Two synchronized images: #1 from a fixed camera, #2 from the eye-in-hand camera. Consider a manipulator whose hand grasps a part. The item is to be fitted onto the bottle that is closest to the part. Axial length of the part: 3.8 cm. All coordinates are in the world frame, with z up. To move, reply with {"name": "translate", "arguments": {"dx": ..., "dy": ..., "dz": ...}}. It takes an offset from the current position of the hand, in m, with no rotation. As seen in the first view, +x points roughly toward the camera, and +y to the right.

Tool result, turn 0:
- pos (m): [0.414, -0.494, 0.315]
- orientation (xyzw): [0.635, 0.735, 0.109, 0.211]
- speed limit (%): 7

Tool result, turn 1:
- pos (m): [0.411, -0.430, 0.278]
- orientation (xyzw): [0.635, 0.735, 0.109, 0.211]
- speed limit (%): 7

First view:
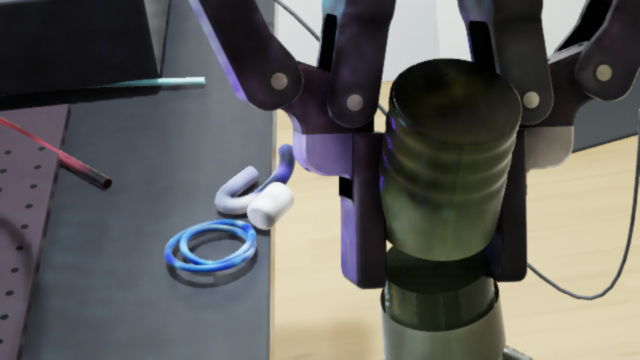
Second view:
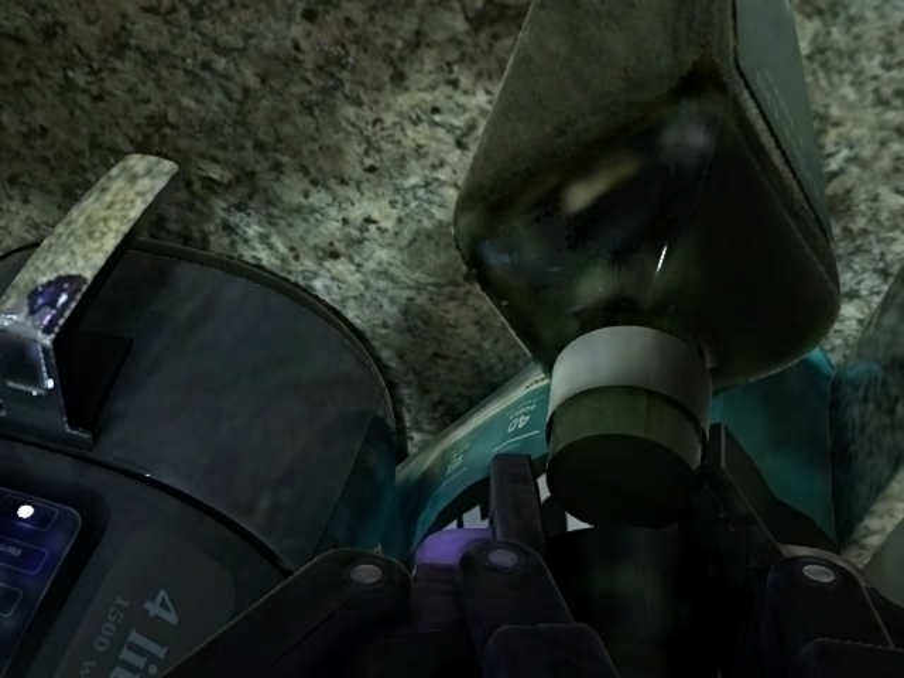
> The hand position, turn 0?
[0.414, -0.494, 0.315]

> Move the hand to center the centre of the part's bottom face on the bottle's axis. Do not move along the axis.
{"name": "translate", "arguments": {"dx": -0.002, "dy": -0.001, "dz": 0.000}}
